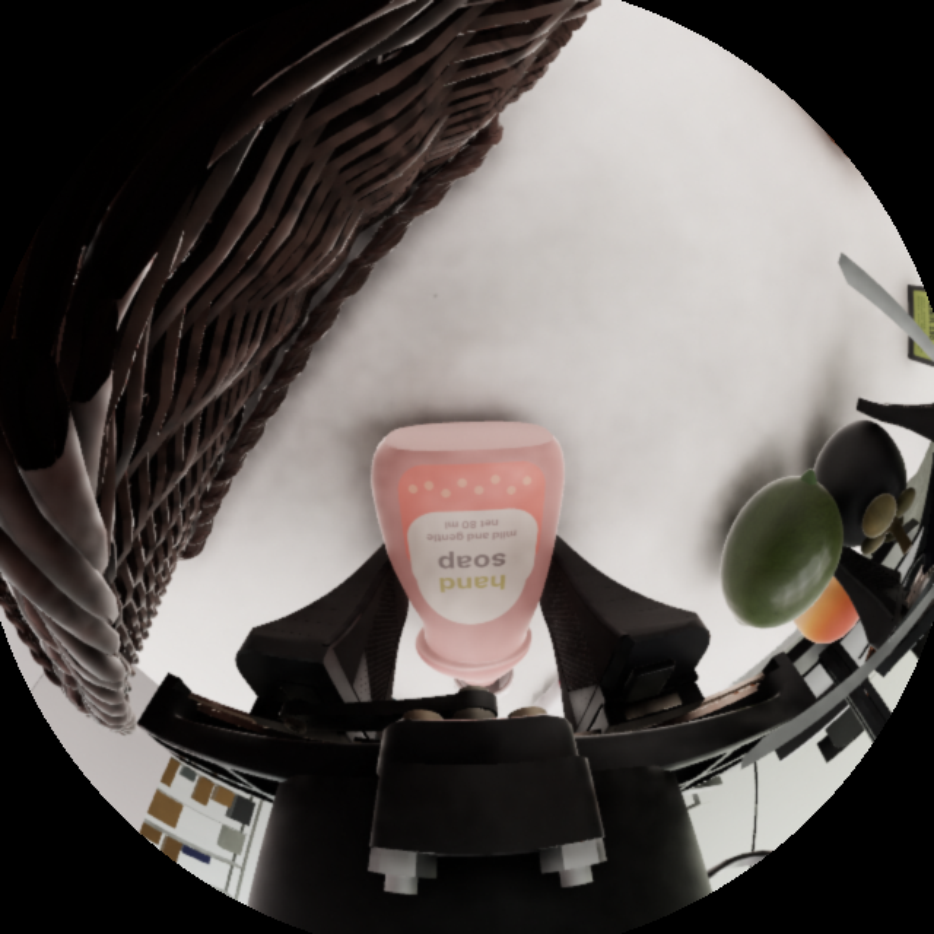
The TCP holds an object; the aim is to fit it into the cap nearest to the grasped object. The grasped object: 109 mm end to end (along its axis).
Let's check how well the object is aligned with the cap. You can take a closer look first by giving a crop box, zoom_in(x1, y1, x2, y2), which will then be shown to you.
zoom_in(390, 540, 560, 710)
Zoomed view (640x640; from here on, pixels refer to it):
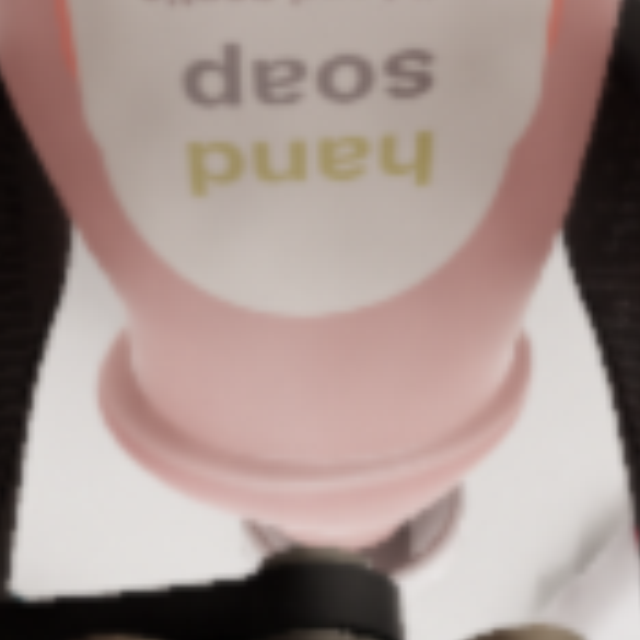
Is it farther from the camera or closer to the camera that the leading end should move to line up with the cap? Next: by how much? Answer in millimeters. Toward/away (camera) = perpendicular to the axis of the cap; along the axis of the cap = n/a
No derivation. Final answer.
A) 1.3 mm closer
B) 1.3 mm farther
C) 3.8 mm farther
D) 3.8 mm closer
B
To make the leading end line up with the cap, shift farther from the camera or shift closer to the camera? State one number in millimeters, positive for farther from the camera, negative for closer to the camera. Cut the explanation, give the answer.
+1.3
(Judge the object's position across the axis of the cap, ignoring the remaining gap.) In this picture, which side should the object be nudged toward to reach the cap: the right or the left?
It should be nudged toward the right.
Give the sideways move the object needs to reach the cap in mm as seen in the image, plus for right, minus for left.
+1.6 mm
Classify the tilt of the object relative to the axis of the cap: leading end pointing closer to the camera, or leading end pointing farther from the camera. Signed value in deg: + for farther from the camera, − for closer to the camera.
+1
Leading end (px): [338, 486]
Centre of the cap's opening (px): [351, 492]
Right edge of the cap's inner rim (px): [450, 491]
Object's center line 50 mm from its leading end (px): [340, 204]
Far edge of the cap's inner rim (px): [352, 417]
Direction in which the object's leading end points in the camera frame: [0.02, 0.92, 0.38]
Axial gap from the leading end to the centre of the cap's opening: 3.4 mm
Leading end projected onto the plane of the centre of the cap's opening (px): [338, 500]
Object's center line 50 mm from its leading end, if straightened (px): [339, 199]
